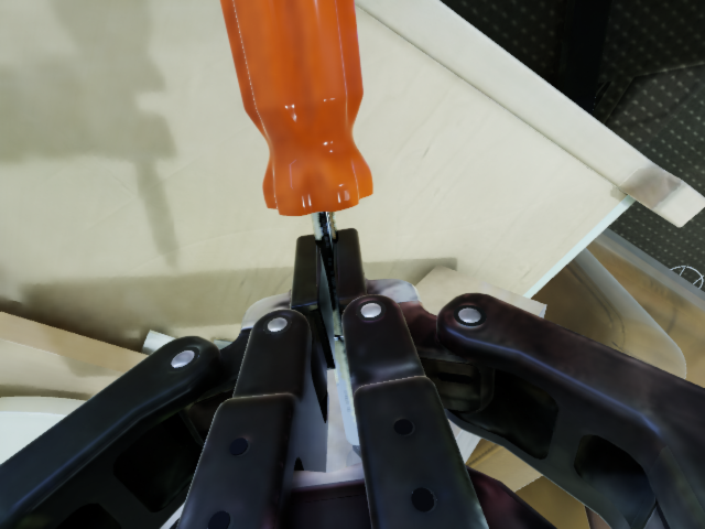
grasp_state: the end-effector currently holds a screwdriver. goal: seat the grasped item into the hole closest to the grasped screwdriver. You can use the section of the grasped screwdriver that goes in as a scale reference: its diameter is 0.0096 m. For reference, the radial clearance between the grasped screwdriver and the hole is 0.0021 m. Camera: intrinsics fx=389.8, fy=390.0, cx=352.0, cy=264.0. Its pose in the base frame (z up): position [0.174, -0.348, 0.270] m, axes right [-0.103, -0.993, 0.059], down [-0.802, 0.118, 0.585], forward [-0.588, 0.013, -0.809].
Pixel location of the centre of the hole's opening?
x=363, y=461
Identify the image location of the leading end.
x=362, y=458
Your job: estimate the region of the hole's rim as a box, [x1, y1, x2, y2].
[345, 444, 380, 478]
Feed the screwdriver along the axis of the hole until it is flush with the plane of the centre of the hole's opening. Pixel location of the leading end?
x=363, y=463
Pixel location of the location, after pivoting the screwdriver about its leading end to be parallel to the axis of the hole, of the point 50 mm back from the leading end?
x=348, y=376
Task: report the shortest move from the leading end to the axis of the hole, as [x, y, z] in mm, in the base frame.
[0.0, 0.0, -1.0]
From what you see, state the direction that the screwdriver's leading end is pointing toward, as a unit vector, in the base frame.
[-0.98, -0.01, 0.18]
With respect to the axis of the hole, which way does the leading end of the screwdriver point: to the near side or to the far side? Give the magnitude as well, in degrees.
near side, 10°
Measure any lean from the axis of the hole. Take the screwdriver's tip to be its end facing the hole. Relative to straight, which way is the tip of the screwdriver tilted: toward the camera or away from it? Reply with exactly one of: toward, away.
toward
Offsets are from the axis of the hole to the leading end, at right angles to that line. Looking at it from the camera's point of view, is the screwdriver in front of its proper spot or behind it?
front
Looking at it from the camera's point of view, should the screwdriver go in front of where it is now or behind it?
behind
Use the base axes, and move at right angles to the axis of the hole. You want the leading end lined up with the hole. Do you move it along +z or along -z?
-z
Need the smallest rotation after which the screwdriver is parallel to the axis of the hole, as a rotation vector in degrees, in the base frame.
[0, -10, -1]
